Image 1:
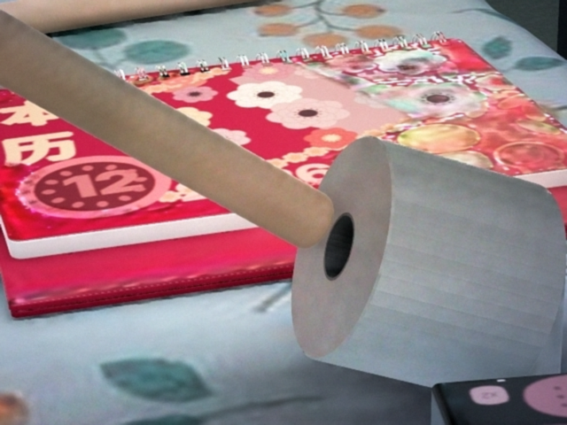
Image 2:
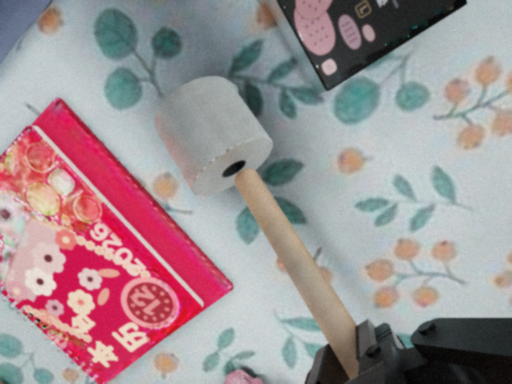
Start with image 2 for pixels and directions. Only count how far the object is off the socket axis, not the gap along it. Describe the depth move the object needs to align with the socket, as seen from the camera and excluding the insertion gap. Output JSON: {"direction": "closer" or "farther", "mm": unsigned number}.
{"direction": "farther", "mm": 6.4}

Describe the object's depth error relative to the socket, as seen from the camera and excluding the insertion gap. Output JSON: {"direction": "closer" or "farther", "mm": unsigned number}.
{"direction": "closer", "mm": 6.4}

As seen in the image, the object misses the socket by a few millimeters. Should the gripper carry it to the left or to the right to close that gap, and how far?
To the left, 3.1 mm

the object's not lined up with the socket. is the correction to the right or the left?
to the left

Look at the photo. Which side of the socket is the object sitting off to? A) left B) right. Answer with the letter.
B

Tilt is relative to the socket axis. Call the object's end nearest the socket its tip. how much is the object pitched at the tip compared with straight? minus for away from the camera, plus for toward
-14°
